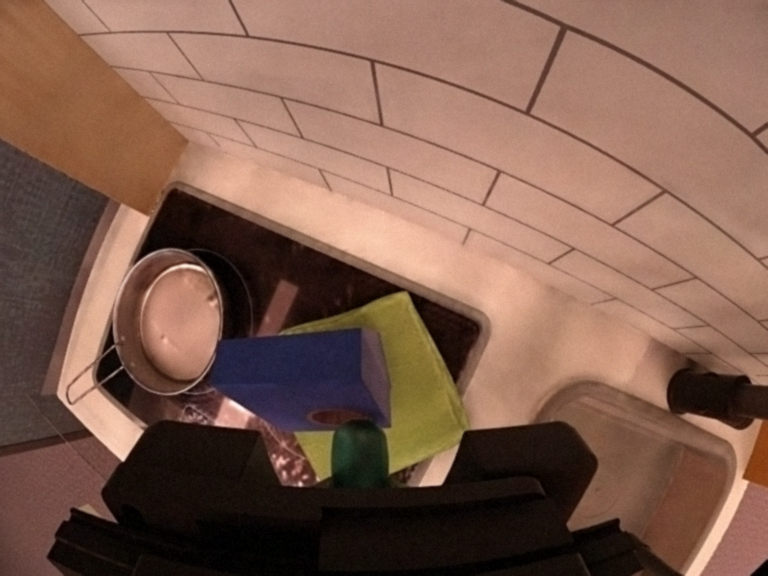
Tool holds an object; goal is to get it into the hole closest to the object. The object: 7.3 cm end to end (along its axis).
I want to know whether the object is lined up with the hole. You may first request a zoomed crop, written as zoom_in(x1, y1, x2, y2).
zoom_in(300, 350, 450, 500)
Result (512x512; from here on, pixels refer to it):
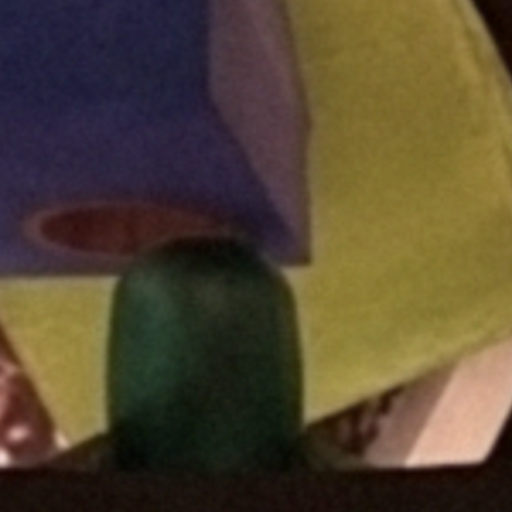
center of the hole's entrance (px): (133, 233)
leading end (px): (201, 235)
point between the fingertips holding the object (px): (199, 458)
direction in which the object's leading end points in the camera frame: [-0.02, -0.81, 0.59]
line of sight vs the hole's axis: 75°
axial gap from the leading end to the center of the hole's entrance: 0.9 mm
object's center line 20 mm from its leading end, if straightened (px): (203, 375)
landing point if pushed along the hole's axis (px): (201, 229)
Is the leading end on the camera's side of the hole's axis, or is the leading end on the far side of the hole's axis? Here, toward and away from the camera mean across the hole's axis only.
camera's side
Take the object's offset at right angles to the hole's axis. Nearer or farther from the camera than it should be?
nearer
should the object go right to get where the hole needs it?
no
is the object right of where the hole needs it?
yes
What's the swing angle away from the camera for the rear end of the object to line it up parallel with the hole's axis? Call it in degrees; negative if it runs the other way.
1
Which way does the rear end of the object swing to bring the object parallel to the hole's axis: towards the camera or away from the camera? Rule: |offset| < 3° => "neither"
neither
